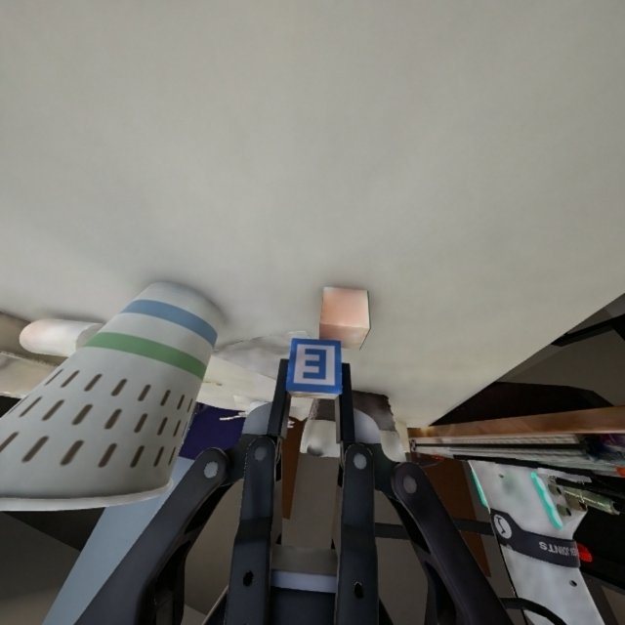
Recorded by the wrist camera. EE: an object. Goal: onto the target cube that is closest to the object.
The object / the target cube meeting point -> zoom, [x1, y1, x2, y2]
[260, 310, 410, 460]
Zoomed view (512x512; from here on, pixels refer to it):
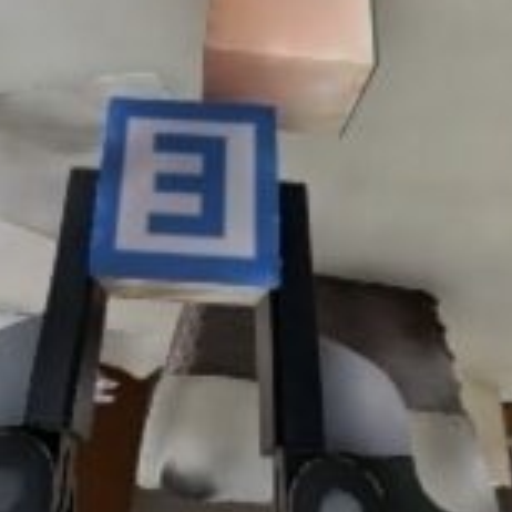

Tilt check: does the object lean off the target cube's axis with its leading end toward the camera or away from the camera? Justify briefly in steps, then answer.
If it were straight, the object would be seen about 65° from end-on
It's seen about 70° from end-on
Its tail end leans 70 - 65 = 5° away from the camera, so its leading end points toward the camera
So: Toward

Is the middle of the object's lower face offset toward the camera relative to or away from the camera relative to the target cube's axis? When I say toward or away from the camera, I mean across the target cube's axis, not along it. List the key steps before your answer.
Leading end at [191, 128], target cube at [279, 97]
Gap along the axis ≈ 4.3 mm
Pushed straight on, it lands at [194, 107]
Its miss has a component of 18.1 px away from the camera
Scale that way ≈ 2.53 px/mm
Offset = 18.1 / 2.53 = 7.2 mm
So: Away

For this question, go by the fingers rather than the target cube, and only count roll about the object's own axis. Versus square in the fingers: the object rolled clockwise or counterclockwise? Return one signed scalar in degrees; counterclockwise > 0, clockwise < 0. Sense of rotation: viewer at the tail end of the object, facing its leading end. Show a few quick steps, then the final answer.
Across its leading end, its midline runs from [116, 124] to [267, 132]
Square in the fingers, that would run from [116, 124] to [267, 132]
So it's rolled about 0°
So: 0

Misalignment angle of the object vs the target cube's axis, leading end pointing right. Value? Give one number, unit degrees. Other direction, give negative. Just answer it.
-3

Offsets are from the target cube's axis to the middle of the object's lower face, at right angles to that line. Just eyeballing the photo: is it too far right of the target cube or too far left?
It's too far left.

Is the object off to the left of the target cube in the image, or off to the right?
It's off to the left.

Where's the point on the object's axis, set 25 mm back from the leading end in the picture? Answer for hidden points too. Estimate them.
[184, 270]

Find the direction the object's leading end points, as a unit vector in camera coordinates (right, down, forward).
[0.06, -0.86, 0.50]

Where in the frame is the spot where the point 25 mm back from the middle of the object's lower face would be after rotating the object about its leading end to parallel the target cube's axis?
[174, 267]

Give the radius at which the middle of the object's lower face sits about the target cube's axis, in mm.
17.2 mm

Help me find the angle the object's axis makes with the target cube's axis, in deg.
7 degrees
